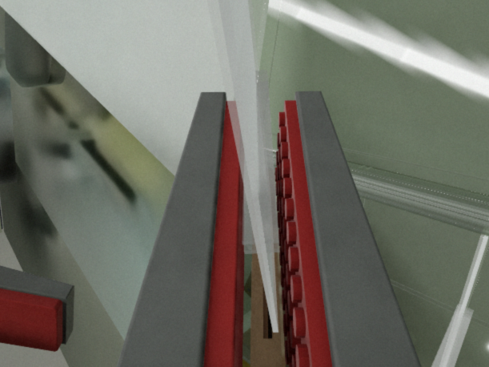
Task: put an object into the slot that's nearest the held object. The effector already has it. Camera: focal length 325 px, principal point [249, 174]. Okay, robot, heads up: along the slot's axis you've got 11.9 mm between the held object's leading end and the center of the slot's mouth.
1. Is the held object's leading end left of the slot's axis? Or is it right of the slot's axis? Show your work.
Leading end at [272, 257], slot at [266, 266]
Gap along the axis ≈ 11.9 mm
Pushed straight in, it lands at [274, 271]
Its miss has a component of 6.5 px right
Scale that way ≈ 2.68 px/mm
Offset = 6.5 / 2.68 = 2.4 mm
=> right
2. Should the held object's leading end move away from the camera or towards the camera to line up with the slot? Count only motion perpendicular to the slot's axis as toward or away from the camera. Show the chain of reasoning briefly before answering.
Leading end at [272, 257], slot at [266, 266]
Gap along the axis ≈ 11.9 mm
Pushed straight in, it lands at [274, 271]
Its miss has a component of 6.0 px towards the camera
Scale that way ≈ 2.58 px/mm
Offset = 6.0 / 2.58 = 2.3 mm
=> away
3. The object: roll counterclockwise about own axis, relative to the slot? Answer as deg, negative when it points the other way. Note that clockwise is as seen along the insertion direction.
+1
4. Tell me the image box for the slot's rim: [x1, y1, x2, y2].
[262, 211, 272, 338]
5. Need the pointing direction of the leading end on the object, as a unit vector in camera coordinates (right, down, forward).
[0.11, 0.63, 0.77]
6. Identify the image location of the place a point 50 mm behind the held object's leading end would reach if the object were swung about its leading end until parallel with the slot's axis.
[258, 161]
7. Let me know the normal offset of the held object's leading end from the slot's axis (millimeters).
3.4 mm
